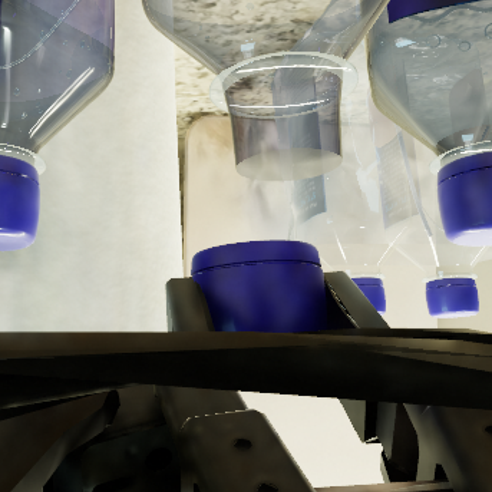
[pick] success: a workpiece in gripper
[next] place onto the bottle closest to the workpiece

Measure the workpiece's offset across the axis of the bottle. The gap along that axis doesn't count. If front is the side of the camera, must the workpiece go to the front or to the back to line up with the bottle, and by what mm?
To the front, 12.1 mm.
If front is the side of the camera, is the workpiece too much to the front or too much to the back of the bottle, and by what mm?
Too much to the back, 12.1 mm.
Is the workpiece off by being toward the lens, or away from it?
Away from the lens, 12.1 mm.
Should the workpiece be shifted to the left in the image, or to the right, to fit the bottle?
It should be shifted to the right.
